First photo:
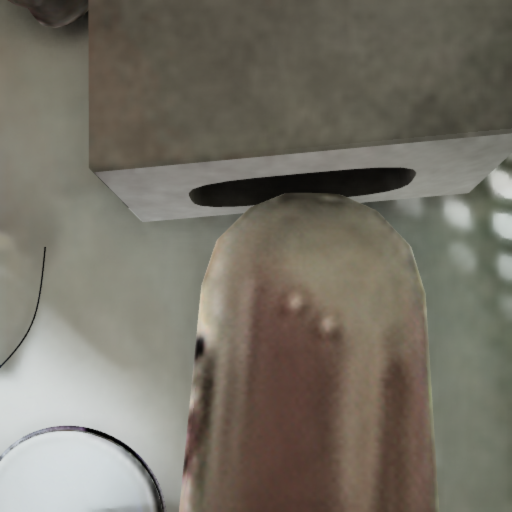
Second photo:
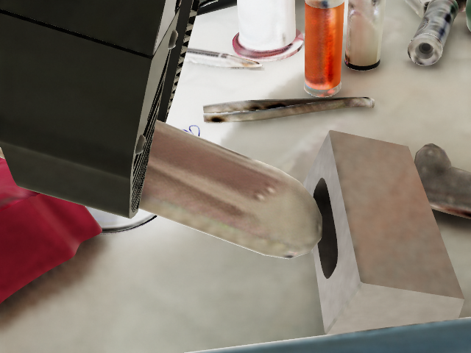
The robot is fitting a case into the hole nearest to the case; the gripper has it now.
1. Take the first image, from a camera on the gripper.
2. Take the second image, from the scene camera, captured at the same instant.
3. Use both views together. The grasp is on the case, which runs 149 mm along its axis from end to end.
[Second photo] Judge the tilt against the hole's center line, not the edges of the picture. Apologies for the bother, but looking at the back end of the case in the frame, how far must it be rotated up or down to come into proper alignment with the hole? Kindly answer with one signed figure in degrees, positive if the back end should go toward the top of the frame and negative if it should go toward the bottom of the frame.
-11°

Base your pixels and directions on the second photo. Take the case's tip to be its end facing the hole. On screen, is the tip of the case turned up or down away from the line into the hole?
down

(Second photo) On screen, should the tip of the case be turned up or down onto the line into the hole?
up

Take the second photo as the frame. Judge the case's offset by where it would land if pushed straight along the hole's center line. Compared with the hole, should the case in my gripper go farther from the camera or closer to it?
It should go farther from the camera.

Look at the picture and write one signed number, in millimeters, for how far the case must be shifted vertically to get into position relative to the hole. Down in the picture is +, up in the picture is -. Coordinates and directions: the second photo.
-1.1 mm
